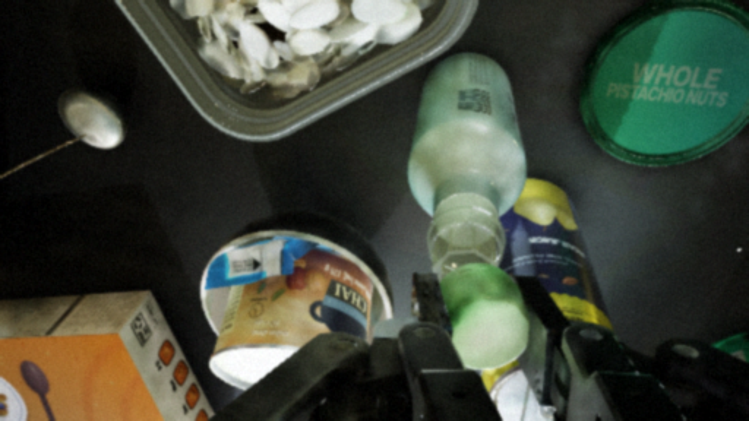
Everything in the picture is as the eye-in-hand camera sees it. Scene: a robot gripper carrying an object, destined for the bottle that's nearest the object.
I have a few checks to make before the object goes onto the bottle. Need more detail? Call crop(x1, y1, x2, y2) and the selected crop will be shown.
crop(360, 220, 550, 410)
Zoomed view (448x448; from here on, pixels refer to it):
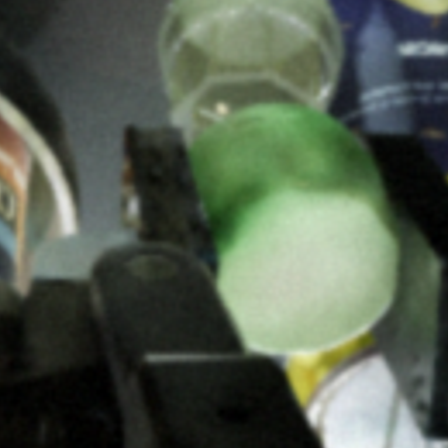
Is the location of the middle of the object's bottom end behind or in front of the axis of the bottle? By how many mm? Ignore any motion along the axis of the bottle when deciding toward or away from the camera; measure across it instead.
Behind, 4.8 mm
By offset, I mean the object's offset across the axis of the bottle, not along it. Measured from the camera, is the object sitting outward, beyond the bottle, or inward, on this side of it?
Outward
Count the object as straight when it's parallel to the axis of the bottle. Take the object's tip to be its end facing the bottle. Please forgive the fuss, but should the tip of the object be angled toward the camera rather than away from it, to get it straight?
Yes
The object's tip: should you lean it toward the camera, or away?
toward
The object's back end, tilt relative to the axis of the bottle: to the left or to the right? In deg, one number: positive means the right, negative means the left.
9
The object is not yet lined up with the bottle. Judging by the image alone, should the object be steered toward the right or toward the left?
Toward the left
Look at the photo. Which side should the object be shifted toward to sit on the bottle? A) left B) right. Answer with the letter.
A
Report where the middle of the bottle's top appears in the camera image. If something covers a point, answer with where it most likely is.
(249, 133)
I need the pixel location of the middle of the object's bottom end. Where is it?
(271, 189)
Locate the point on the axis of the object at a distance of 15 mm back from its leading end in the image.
(294, 258)
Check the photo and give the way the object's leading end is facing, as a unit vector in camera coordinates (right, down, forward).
[-0.01, -0.39, 0.92]
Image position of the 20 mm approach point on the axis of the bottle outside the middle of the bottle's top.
(248, 240)
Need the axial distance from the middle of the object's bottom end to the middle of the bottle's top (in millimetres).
5.2 mm
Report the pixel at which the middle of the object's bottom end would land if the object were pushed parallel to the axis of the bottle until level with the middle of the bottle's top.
(270, 162)
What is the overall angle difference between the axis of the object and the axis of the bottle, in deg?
13°
